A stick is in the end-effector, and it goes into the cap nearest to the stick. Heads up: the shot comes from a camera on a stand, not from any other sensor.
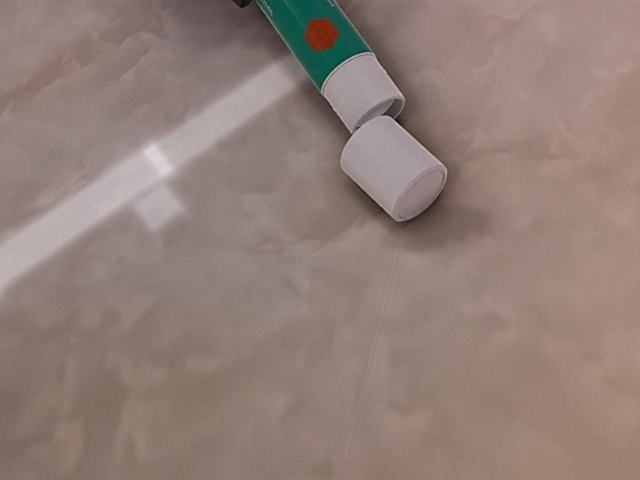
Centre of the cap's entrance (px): (367, 144)
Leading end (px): (379, 118)
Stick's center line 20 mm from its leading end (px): (341, 66)
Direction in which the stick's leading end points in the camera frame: [0.53, 0.80, -0.28]
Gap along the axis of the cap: 5.7 mm
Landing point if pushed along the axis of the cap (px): (392, 130)
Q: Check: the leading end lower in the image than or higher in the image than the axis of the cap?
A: Higher
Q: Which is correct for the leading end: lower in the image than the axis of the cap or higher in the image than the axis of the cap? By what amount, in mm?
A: 7.6 mm higher
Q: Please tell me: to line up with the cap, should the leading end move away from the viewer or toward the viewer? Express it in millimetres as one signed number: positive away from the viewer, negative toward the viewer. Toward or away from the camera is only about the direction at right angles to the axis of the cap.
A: -4.9
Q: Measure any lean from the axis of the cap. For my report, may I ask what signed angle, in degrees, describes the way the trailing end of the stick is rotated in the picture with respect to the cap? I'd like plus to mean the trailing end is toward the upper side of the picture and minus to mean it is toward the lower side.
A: +11.0°
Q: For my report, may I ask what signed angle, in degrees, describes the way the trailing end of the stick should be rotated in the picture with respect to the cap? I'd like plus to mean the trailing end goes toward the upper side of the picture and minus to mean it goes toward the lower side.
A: -11.0°
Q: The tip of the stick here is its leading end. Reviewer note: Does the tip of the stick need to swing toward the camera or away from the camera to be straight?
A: The tip needs to swing 8.2° toward the camera.
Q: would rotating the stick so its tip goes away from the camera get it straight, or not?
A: no
